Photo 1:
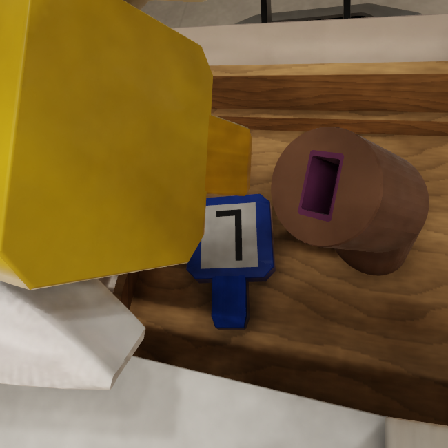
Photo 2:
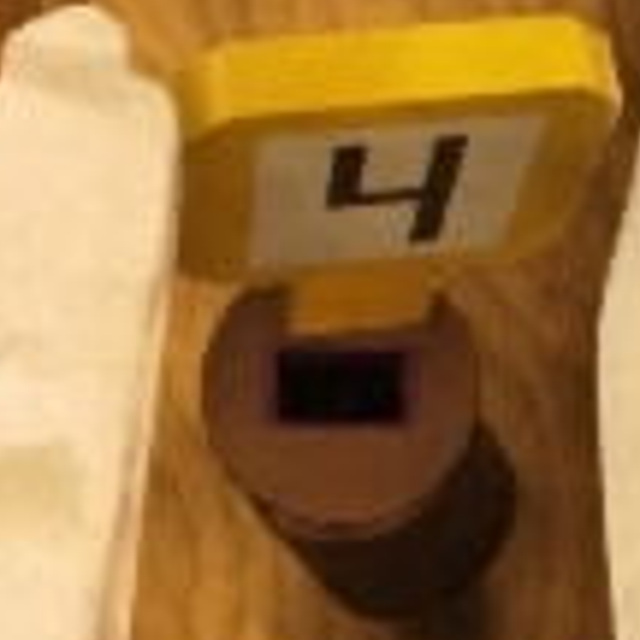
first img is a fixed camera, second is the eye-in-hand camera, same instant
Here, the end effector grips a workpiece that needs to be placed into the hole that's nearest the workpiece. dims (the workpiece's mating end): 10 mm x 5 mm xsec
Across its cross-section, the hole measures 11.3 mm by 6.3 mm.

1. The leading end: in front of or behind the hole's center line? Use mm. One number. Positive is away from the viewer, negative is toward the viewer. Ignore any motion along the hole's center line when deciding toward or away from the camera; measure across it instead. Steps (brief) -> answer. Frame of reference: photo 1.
Leading end at x=242, y=163, hole at x=320, y=184
Gap along the axis ≈ 27.0 mm
Pushed straight in, it lands at x=329, y=188
Its miss has a component of 9.6 px toward the viewer
Scale that way ≈ 4.58 px/mm
Offset = 9.6 / 4.58 = 2.1 mm
Answer: -2.1
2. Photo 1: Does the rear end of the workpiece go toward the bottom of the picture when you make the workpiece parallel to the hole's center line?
No
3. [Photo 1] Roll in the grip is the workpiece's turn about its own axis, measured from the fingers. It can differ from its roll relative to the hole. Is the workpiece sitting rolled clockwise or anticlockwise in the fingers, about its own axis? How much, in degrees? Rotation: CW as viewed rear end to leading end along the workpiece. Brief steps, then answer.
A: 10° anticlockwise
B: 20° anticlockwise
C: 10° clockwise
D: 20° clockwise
Across its leading end, its midline runs from x=241, y=192 to x=243, y=134
Square in the fingers, that would run from x=236, y=192 to x=248, y=134
So it's rolled about 10° anticlockwise
Answer: A
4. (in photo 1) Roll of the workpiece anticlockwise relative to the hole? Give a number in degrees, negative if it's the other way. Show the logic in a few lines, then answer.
Across its leading end, its midline runs from x=241, y=192 to x=243, y=134
Matched to the hole, that would run from x=237, y=192 to x=247, y=134
So it's rolled about 9° anticlockwise
Answer: 9
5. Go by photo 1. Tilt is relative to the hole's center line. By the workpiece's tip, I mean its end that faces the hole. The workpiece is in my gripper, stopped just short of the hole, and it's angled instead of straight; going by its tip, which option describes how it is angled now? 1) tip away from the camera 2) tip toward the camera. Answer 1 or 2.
1
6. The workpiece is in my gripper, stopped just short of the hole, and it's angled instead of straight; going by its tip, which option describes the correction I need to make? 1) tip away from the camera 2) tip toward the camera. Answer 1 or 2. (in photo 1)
2
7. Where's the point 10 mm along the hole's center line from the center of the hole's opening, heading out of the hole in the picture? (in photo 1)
x=292, y=176
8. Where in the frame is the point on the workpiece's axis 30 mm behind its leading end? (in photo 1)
x=89, y=132
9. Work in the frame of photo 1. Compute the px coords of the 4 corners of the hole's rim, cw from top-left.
x=312, y=155, x=340, y=159, x=328, y=215, x=301, y=208
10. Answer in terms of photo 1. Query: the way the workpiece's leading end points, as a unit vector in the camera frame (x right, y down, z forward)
[0.57, 0.14, 0.81]
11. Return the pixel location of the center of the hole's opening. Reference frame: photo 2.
x=339, y=386
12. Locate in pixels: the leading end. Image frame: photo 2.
x=350, y=311
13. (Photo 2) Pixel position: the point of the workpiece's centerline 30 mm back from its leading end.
x=389, y=132
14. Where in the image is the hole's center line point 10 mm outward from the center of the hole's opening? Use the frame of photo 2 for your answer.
x=341, y=370
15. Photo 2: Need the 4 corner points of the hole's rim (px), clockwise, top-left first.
x=275, y=348, x=406, y=352, x=404, y=424, x=273, y=420
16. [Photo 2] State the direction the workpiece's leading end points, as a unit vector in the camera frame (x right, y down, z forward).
[-0.03, 0.37, 0.93]
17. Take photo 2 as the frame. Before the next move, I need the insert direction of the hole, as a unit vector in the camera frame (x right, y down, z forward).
[0.04, 0.17, 0.98]
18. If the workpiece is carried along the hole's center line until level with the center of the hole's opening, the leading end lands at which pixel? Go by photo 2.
x=346, y=363
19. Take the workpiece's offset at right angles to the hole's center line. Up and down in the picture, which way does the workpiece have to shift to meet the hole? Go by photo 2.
Down
